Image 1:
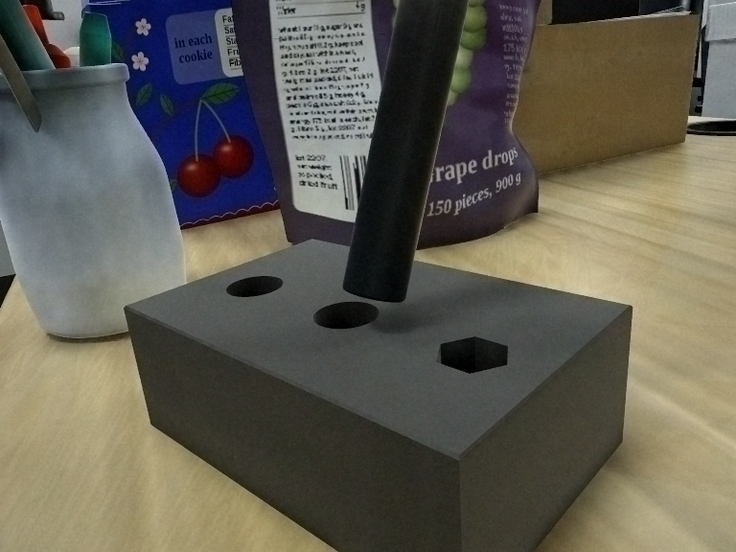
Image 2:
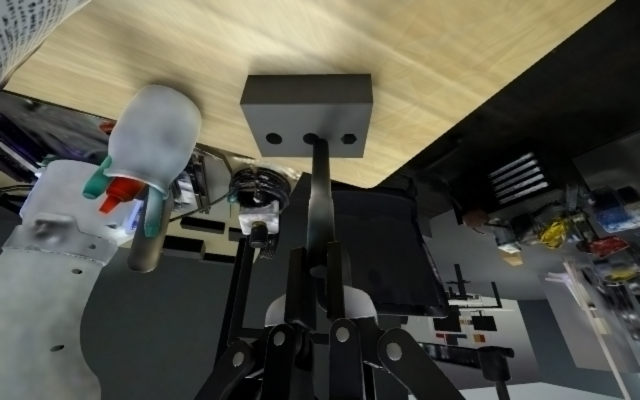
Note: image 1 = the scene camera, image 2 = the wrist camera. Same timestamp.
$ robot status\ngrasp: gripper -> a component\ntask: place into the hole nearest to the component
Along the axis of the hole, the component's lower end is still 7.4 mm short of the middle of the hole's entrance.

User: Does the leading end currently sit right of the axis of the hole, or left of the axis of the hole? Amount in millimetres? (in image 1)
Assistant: Right, 6.9 mm
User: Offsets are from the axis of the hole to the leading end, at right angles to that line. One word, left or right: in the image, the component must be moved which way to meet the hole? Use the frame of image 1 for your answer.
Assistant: left
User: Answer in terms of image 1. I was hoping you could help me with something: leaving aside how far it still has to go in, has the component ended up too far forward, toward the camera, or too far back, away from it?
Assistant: forward
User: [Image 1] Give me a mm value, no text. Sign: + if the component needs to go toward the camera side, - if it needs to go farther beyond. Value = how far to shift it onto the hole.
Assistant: -7.2
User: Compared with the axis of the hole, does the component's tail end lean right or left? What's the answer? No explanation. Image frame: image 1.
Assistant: Right
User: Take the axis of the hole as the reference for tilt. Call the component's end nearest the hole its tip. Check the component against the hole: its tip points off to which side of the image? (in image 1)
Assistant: Left
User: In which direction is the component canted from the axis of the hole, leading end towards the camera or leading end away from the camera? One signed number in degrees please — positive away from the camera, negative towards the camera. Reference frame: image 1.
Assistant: -12.0
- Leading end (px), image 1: (373, 295)
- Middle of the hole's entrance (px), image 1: (346, 314)
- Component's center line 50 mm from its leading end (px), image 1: (418, 76)
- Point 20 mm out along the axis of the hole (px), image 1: (338, 237)
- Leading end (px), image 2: (320, 145)
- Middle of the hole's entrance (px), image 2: (311, 139)
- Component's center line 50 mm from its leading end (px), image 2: (320, 176)
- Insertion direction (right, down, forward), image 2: [0.05, -0.89, 0.46]
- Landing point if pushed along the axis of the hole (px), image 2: (321, 139)
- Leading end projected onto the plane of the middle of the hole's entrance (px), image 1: (375, 324)
